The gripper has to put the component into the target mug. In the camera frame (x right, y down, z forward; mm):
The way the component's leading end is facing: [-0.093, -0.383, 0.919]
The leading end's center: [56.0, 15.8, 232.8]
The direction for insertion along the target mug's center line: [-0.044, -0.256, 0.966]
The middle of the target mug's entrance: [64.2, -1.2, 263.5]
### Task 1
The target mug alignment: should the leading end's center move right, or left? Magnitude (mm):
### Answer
Right, 9.7 mm
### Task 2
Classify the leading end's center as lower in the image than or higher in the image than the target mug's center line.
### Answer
Lower
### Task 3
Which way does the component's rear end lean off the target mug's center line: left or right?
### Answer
Right
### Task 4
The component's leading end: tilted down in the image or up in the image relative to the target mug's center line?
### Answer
Up
